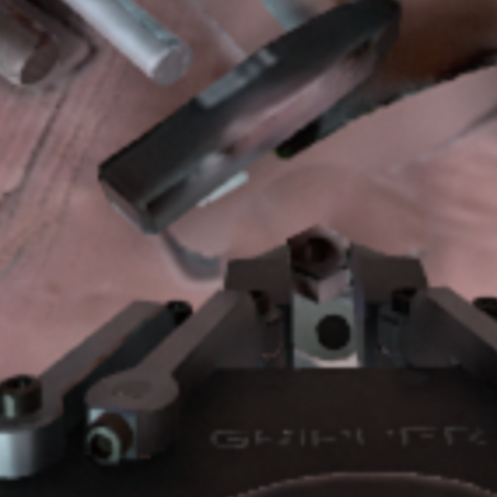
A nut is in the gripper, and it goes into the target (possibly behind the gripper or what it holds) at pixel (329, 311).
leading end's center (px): (317, 277)
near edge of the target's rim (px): (324, 360)
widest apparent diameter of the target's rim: 97 px
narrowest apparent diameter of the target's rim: 94 px
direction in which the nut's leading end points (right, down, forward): [0.01, 0.79, 0.62]
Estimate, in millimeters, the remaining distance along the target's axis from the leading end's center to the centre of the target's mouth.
Unclear from this far: probably 29 to 57 mm. A closer look would settle it.
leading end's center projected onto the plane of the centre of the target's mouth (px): (313, 325)
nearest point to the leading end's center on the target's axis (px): (334, 262)
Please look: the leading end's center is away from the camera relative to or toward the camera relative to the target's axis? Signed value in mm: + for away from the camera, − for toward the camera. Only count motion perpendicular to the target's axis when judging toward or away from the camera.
-4.1
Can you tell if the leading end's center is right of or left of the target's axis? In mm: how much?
3.6 mm left
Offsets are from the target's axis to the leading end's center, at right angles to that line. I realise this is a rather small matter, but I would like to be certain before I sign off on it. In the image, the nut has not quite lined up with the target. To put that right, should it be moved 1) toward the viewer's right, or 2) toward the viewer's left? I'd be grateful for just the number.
1
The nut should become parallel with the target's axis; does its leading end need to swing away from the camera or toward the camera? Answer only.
away
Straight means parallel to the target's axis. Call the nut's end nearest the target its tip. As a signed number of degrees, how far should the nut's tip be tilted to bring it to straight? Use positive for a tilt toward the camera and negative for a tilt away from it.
-14.6°
